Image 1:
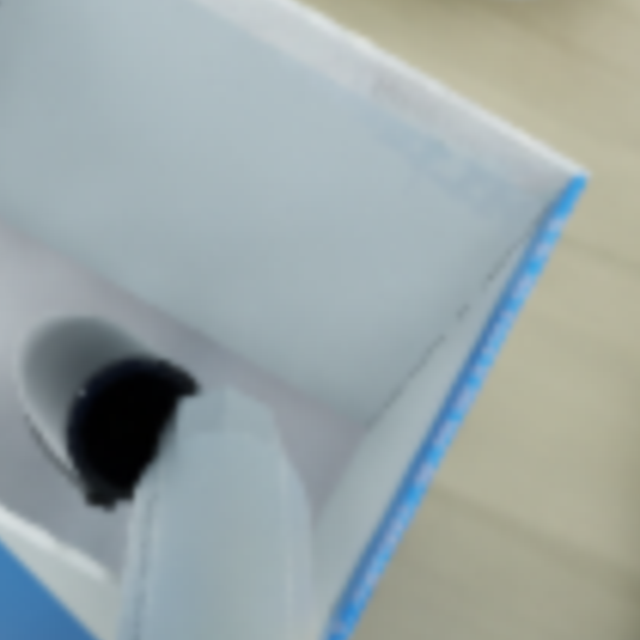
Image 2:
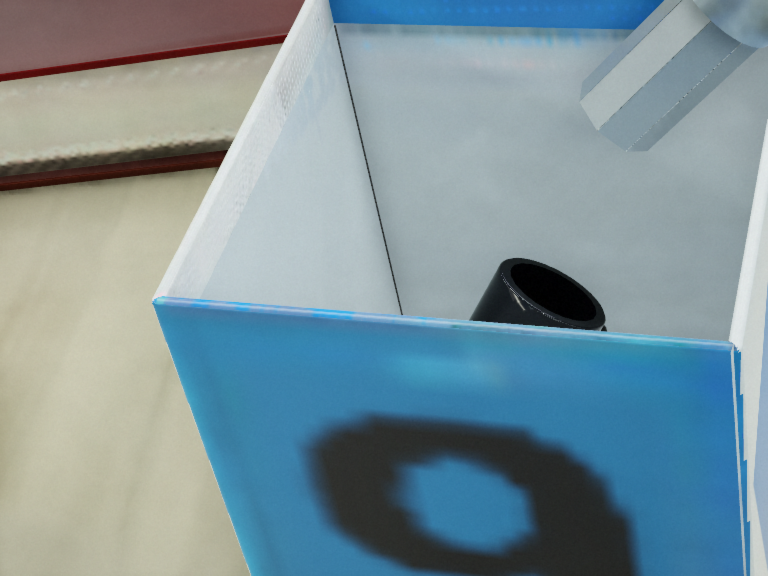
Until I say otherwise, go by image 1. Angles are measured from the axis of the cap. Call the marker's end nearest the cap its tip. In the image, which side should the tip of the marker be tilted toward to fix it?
Left

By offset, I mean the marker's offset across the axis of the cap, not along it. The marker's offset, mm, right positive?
0.9 mm

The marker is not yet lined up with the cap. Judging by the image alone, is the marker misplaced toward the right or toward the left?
Toward the right

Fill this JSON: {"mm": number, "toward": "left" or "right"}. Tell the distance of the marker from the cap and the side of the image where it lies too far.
{"mm": 0.9, "toward": "right"}

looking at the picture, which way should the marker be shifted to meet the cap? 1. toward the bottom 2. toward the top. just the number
1

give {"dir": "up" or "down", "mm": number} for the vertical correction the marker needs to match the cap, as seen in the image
{"dir": "down", "mm": 7.5}

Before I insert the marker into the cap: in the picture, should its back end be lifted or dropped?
Lifted

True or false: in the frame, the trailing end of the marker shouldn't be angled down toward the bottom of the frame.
True

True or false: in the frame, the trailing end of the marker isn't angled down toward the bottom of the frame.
False
